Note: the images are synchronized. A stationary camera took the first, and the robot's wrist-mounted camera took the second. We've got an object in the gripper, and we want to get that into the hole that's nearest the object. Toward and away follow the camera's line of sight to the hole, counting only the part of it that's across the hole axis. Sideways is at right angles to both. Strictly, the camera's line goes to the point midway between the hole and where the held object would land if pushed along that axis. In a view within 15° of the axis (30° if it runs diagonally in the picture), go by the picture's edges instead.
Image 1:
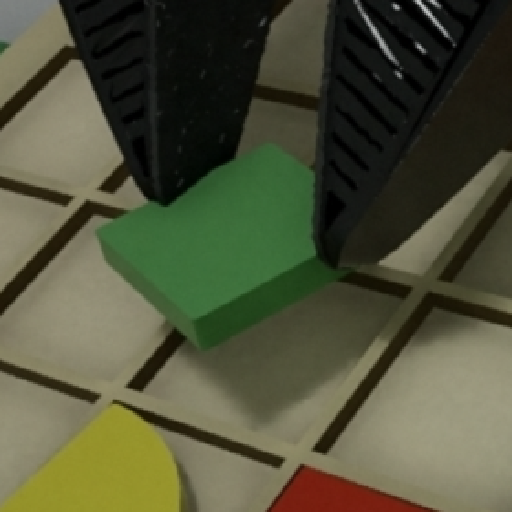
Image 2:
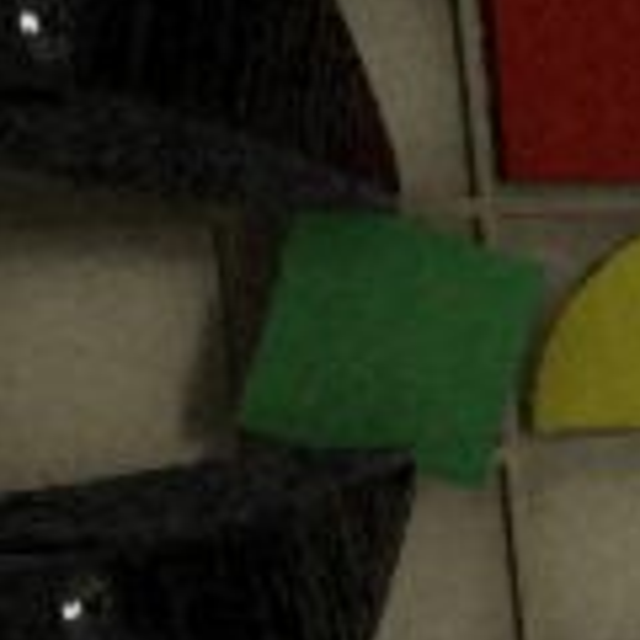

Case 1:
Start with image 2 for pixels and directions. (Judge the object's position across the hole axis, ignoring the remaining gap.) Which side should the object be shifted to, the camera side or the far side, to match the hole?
The far side, 2.0 mm.

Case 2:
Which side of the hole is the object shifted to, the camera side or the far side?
The camera side, 2.0 mm.

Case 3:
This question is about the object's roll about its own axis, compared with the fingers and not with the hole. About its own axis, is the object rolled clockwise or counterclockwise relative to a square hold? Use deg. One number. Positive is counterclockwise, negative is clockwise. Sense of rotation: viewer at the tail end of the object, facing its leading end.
-18

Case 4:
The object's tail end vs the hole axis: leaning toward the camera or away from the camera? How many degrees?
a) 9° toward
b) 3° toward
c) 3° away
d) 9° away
a

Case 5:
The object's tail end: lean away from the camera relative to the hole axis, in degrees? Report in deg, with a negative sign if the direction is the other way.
-9

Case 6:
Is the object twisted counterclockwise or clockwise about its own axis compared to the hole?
clockwise

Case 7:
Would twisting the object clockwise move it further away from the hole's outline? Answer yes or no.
Yes
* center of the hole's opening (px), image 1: [269, 337]
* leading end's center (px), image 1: [243, 256]
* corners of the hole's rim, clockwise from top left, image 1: [246, 240], [415, 286], [296, 447], [123, 387]
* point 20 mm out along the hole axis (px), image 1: [219, 226]
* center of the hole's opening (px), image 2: [377, 338]
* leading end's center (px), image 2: [391, 343]
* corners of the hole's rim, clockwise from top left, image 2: [236, 219], [482, 214], [505, 446], [265, 470]
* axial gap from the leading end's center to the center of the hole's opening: 12.8 mm
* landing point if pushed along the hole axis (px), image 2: [360, 345]
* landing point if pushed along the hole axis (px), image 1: [274, 324]

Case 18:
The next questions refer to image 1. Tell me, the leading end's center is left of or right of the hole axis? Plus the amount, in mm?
1.1 mm right
